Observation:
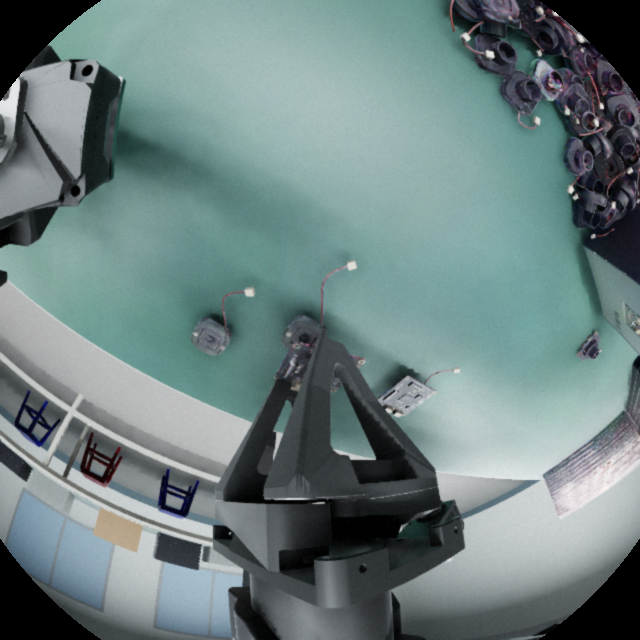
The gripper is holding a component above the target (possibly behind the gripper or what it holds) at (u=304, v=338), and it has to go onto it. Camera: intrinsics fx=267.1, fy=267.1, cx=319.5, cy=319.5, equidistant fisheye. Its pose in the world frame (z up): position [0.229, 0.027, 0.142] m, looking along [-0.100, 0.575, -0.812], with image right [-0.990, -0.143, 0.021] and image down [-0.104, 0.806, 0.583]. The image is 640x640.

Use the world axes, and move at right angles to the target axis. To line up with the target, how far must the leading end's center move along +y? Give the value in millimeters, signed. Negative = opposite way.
3.0

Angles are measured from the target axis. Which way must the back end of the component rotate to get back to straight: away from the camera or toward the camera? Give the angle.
Toward the camera, 12°

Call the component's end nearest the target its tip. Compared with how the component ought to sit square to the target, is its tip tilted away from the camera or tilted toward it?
Toward it

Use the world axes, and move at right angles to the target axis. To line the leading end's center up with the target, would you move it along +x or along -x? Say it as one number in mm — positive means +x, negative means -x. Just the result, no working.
7.4

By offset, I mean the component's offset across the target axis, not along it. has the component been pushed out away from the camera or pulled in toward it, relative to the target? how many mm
pulled in toward the camera, 2.2 mm

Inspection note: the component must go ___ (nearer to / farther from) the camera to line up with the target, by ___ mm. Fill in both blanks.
Farther from, 2.2 mm

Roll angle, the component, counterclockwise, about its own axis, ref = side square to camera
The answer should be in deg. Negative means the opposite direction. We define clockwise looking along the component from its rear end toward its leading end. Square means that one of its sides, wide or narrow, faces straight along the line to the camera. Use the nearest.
-21

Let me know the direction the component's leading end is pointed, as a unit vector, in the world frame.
[-0.01, -0.21, -0.98]

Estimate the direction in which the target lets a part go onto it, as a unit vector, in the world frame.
[0.00, 0.00, -1.00]
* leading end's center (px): [317, 368]
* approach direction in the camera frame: [-0.02, -0.58, 0.81]
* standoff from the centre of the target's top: 27.2 mm
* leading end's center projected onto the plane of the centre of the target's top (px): [316, 336]
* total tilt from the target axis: 12 degrees
